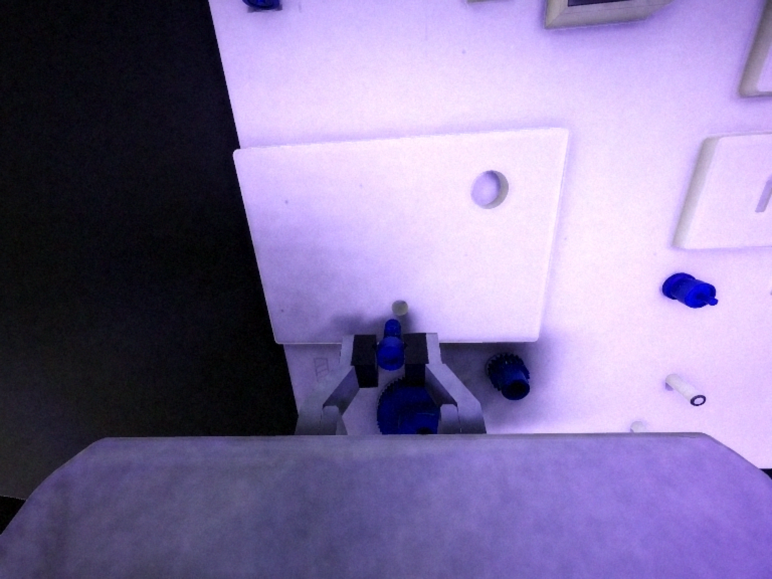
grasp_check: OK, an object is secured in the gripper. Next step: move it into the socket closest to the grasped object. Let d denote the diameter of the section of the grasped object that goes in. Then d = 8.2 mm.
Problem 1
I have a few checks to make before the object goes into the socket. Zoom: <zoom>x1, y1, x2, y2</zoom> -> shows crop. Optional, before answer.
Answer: <zoom>350, 260, 460, 370</zoom>
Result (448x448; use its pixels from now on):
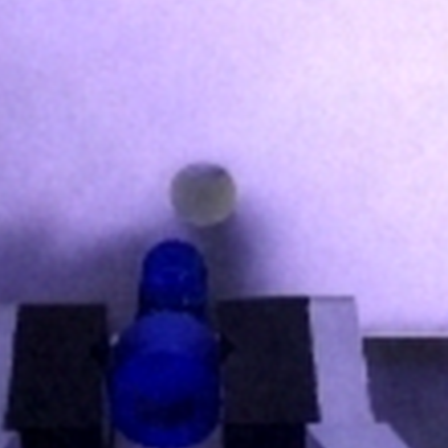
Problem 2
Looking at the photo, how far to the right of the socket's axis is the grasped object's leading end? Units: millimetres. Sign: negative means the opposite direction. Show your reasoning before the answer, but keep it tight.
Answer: Leading end at (174, 268), socket at (203, 194)
Gap along the axis ≈ 11.5 mm
Pushed straight in, it lands at (178, 226)
Its miss has a component of 21.6 px to the left
Scale that way ≈ 7.4 px/mm
Offset = 21.6 / 7.4 = 2.9 mm
Answer: -2.9
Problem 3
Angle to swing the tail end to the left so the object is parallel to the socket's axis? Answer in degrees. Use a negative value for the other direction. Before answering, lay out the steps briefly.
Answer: Leading end at (174, 268)
20 mm back along its center line: (169, 356)
If it were straight, that would be at (165, 357)
The difference has a component of 3.8 px to the right
At about 8.86 px/mm, that's 3.8 / 8.86 = 0.4 mm
Its tail end leans asin(0.4 / 20) = 1° that way, so its leading end points to the left
Answer: 1
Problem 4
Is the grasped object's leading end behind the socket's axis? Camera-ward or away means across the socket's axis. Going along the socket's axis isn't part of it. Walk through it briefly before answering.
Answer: Leading end at (174, 268), socket at (203, 194)
Gap along the axis ≈ 11.5 mm
Pushed straight in, it lands at (178, 226)
Its miss has a component of 34.0 px away from the viewer
Scale that way ≈ 6.66 px/mm
Offset = 34.0 / 6.66 = 5.1 mm
Answer: Yes
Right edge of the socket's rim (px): (236, 197)
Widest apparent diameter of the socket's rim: 67 px
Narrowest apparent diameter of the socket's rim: 60 px
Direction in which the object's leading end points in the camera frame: [0.05, -0.39, 0.92]
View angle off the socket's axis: 26 degrees
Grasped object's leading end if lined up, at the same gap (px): (200, 234)
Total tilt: 1 degree
